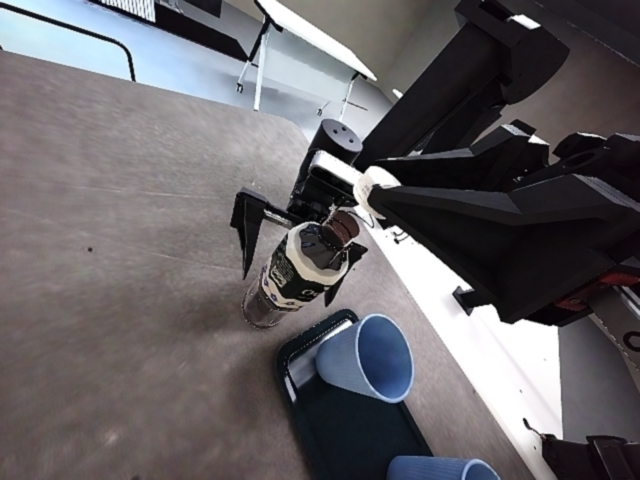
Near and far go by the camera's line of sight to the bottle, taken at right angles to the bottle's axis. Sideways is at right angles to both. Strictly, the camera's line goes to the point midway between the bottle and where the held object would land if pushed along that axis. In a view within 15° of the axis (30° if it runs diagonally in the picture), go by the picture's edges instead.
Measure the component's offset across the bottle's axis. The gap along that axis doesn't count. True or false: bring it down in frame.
False
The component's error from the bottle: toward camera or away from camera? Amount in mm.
Away from camera, 2.1 mm.
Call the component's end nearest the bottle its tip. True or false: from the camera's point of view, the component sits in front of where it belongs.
False
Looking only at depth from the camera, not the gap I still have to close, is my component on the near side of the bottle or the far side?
It's on the far side.
